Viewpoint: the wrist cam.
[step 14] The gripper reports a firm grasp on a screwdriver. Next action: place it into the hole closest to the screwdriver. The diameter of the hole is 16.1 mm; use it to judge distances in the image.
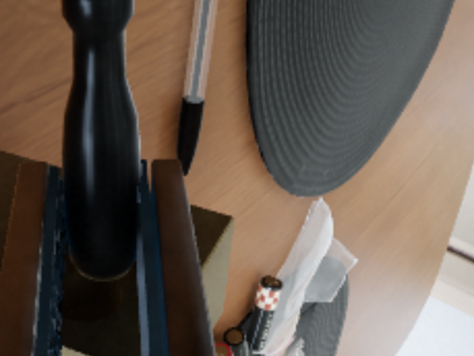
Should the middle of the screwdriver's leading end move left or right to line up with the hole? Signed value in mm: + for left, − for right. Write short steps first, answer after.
Leading end at [103, 267], hole at [85, 295]
Gap along the axis ≈ 6.0 mm
Pushed straight in, it lands at [104, 288]
Its miss has a component of 19.0 px right
Scale that way ≈ 4.62 px/mm
Offset = 19.0 / 4.62 = 4.1 mm
So: 4.1

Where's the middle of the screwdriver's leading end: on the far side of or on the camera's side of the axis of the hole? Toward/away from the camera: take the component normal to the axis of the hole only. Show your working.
Leading end at [103, 267], hole at [85, 295]
Gap along the axis ≈ 6.0 mm
Pushed straight in, it lands at [104, 288]
Its miss has a component of 6.9 px away from the camera
Scale that way ≈ 3.16 px/mm
Offset = 6.9 / 3.16 = 2.2 mm
So: far side

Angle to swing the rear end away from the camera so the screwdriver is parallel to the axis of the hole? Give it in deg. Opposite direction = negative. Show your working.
If it were straight, the screwdriver would be seen about 48° from end-on
It's seen about 51° from end-on
Its rear end leans 51 - 48 = 3° away from the camera, so its leading end points towards the camera
So: -3

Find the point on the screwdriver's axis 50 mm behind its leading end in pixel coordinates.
[98, 48]

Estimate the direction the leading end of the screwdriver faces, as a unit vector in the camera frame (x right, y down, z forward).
[0.03, 0.81, 0.59]

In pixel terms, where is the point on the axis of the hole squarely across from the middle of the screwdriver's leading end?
[84, 274]

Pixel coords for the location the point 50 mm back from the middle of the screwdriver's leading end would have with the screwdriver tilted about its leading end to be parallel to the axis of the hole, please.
[101, 54]
